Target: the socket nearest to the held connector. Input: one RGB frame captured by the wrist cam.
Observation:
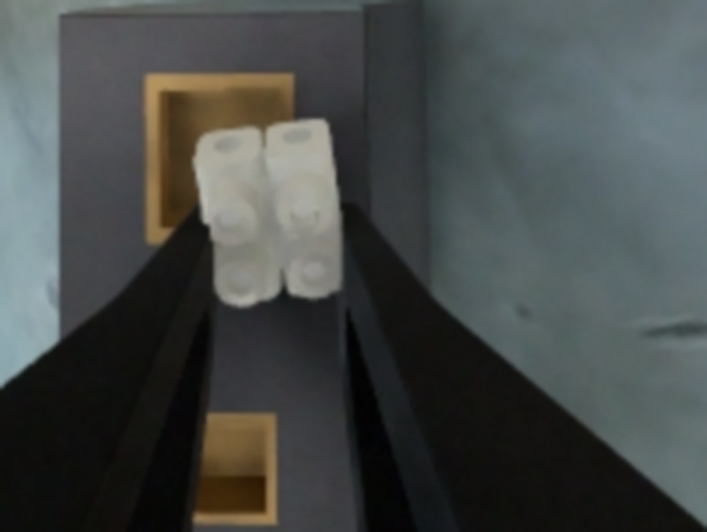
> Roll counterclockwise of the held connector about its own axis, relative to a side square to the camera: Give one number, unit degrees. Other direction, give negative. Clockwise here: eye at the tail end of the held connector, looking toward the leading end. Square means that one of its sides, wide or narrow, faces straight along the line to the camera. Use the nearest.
10

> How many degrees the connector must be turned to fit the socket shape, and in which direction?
7° clockwise

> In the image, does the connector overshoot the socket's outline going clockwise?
No.

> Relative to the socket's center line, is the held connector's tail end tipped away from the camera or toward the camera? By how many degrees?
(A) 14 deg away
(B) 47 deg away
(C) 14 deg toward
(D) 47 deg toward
A
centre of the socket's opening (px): (219, 158)
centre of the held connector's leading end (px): (274, 189)
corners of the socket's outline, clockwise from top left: (158, 89), (279, 88), (281, 227), (159, 228)
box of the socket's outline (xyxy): [158, 88, 281, 228]
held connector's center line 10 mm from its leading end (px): (272, 228)
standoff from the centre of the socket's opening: 9.5 mm
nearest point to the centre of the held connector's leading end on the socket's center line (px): (213, 174)
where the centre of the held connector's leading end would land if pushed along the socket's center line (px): (275, 172)
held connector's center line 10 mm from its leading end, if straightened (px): (271, 212)
